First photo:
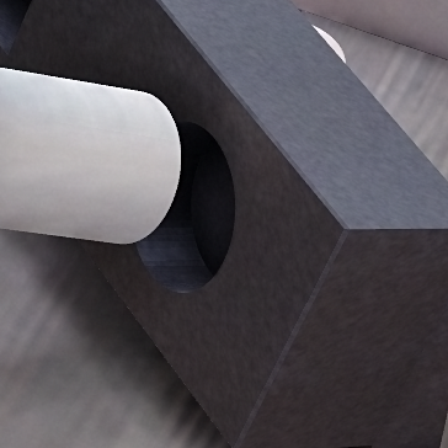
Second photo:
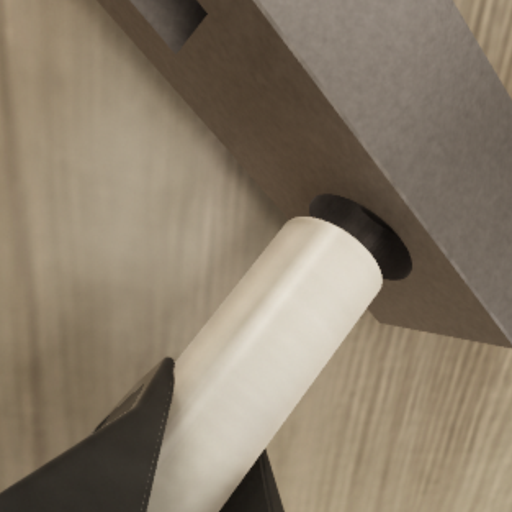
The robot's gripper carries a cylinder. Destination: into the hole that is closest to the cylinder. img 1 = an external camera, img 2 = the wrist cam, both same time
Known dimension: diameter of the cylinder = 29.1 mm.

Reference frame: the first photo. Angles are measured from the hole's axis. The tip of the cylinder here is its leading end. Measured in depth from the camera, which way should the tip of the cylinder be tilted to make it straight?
Toward the camera
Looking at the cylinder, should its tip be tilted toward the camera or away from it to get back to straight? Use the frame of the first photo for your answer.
toward
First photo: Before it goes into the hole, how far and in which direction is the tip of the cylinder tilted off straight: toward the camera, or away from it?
4° away from the camera
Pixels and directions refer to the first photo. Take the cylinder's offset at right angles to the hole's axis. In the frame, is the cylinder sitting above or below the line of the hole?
Above
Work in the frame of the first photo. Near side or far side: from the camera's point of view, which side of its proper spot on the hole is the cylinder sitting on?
Far side
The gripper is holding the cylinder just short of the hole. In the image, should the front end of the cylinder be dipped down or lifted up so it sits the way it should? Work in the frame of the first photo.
up
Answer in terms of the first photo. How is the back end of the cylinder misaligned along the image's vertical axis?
Tilted up
